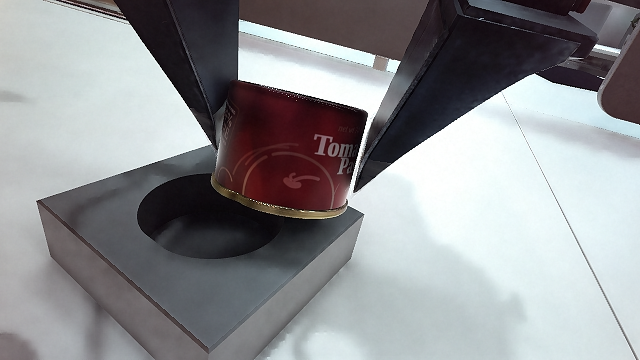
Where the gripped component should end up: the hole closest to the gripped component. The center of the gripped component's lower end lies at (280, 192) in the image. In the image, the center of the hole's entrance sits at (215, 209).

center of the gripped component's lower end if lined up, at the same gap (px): (216, 188)

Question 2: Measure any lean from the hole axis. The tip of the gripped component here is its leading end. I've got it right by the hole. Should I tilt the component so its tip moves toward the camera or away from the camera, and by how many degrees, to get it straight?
Tip away from the camera, 15.6°

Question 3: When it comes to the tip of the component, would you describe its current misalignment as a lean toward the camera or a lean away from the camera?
Toward
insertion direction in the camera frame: [-0.19, 0.85, 0.50]
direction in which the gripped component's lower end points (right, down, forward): [-0.23, 0.95, 0.24]
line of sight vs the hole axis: 53.4°
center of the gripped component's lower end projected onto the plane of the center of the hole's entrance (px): (277, 211)

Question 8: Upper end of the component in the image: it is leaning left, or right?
right
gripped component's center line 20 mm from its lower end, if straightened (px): (287, 147)

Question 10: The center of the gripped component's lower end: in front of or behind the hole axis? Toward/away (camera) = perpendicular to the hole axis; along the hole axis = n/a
behind
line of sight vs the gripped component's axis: 73.1°
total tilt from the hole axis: 16.3°
